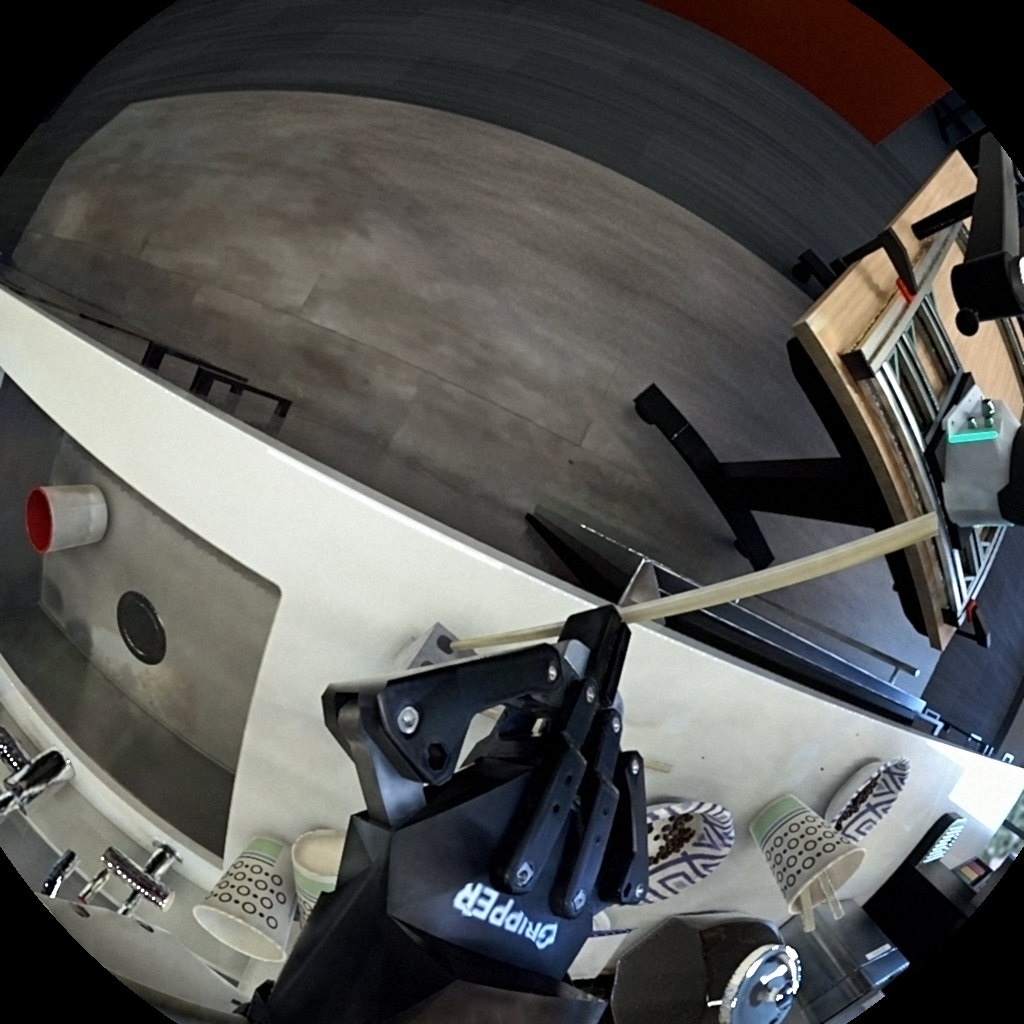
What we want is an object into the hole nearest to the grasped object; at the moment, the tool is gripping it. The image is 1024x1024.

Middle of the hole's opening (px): (446, 644)
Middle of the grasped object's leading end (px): (453, 646)
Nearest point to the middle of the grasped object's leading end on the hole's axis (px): (448, 642)
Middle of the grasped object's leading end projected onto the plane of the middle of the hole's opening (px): (451, 648)
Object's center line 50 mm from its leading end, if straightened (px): (511, 601)
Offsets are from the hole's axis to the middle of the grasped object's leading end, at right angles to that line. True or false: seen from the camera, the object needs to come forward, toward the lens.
True
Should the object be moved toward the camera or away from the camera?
toward the camera
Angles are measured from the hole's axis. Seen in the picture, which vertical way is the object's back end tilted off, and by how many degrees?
Down, 18.2°
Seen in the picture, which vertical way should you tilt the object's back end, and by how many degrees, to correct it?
Up, 18.2°
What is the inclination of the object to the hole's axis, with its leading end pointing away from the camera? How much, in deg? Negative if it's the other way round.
7.0
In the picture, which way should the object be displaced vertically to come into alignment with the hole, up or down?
Up
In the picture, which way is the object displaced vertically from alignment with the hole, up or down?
Down
